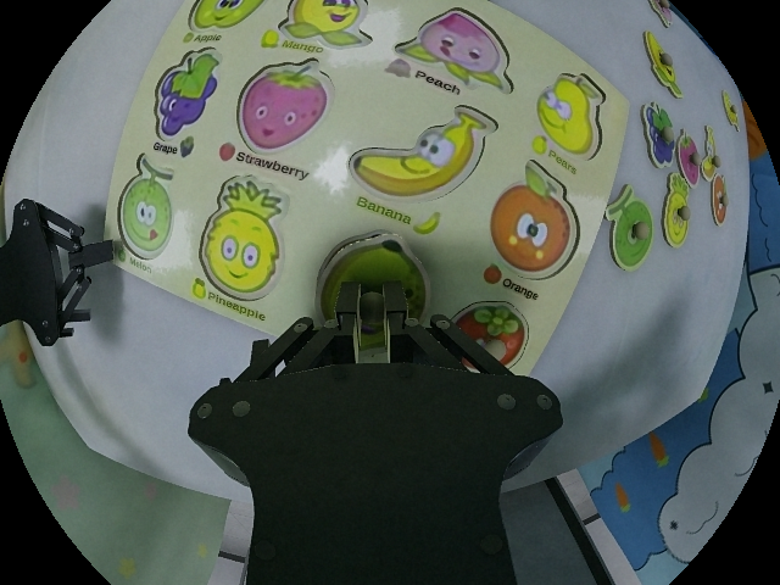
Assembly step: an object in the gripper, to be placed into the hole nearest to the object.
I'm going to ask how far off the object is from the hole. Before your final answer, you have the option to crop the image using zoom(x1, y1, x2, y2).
zoom(270, 190, 480, 400)
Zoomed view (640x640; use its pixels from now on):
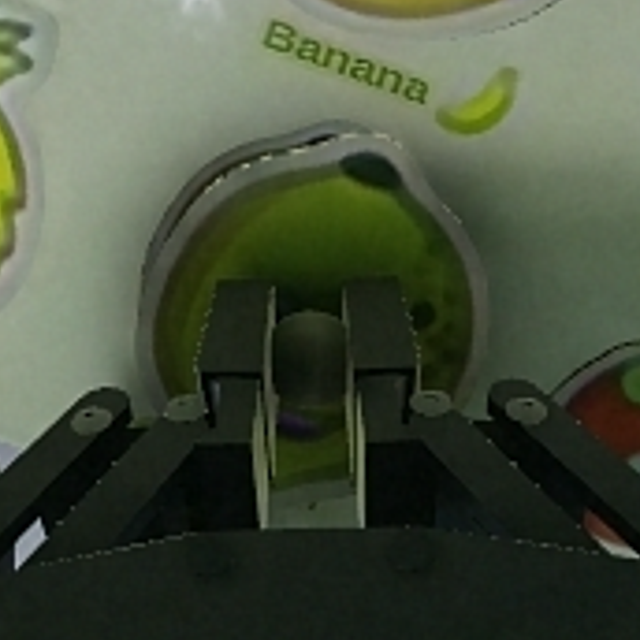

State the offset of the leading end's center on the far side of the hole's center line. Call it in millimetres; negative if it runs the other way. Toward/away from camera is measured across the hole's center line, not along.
-0.7

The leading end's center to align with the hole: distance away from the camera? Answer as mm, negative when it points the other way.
+0.7
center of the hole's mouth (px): x=294, y=300
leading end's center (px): x=312, y=330
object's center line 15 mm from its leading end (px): x=312, y=371
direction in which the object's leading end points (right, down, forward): [-0.06, -0.33, 0.94]
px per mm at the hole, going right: 6.3
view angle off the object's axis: 20°
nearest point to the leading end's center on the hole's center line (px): x=292, y=334
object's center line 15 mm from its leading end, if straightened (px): x=312, y=369
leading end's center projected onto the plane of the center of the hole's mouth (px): x=312, y=296
